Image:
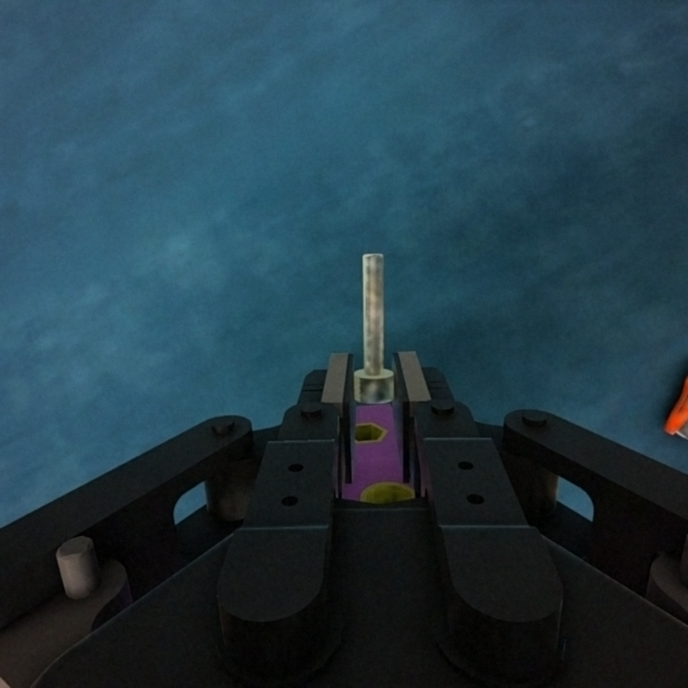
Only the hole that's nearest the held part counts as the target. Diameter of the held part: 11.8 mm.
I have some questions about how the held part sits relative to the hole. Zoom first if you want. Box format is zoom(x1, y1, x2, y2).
zoom(140, 210, 510, 580)
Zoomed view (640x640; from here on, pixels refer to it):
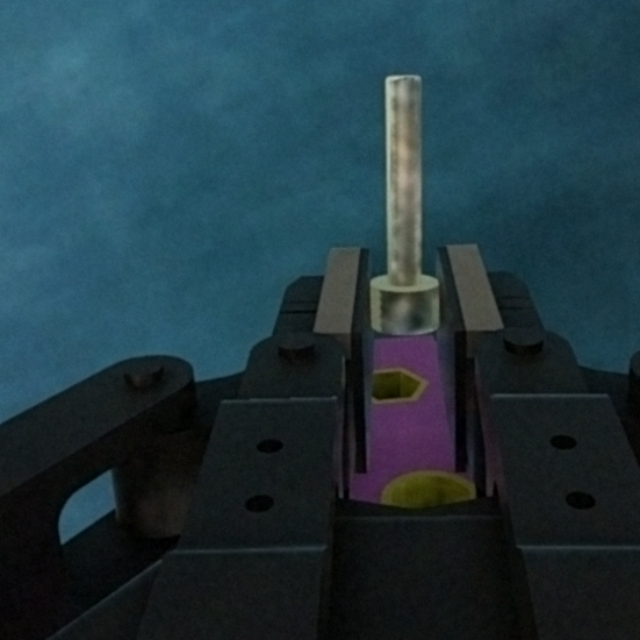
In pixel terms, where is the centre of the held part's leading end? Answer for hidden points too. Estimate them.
[404, 325]
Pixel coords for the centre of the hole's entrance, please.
[431, 499]
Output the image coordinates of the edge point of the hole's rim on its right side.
[473, 499]
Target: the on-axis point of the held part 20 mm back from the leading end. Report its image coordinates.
[404, 209]
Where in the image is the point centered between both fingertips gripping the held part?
[405, 315]
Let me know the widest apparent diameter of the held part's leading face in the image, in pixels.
70
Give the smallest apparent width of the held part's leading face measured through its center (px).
21
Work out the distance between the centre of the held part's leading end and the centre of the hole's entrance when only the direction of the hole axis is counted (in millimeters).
31
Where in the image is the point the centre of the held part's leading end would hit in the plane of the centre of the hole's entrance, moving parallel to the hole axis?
[405, 481]
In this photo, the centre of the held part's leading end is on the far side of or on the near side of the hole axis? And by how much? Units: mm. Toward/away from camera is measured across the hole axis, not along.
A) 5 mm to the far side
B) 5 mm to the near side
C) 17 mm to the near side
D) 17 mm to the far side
A
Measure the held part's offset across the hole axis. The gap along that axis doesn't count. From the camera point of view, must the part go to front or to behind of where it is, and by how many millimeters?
To front, 5 mm
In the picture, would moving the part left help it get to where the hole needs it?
No
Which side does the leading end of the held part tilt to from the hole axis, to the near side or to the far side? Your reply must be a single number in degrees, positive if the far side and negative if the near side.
-6
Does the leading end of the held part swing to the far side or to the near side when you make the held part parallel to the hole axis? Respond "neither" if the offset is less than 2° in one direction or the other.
far side
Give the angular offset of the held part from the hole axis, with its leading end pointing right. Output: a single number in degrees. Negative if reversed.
0
